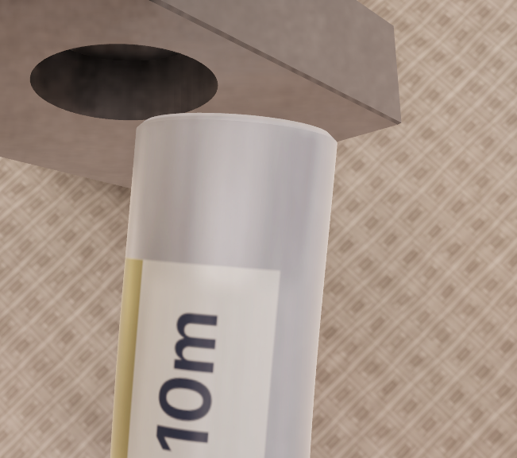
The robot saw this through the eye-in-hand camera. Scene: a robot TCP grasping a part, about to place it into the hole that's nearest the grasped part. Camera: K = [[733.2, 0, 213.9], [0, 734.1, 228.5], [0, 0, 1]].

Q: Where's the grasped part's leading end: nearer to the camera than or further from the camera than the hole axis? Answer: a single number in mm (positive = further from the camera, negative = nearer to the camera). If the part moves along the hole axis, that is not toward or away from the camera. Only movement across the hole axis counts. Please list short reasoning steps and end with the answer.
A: Leading end at (236, 130), hole at (125, 86)
Gap along the axis ≈ 15.1 mm
Pushed straight in, it lands at (234, 56)
Its miss has a component of 29.8 px nearer to the camera
Scale that way ≈ 2.1 px/mm
Offset = 29.8 / 2.1 = 14.2 mm
=> -14.2

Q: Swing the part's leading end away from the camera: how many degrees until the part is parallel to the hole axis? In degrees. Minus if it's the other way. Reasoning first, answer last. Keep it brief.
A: If it were straight, the part would be seen about 70° from end-on
It's seen about 81° from end-on
Its tail end leans 81 - 70 = 11° further from the camera, so its leading end points nearer to the camera
=> 11

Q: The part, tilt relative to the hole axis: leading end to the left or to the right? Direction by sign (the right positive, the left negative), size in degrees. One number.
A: 5
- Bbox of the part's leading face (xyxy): [137, 109, 337, 146]
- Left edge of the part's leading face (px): (136, 122)
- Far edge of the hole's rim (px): (131, 120)
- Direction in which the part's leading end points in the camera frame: [0.08, -1.00, 0.03]
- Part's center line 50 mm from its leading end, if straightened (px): (245, 402)
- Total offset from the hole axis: 26.3 mm
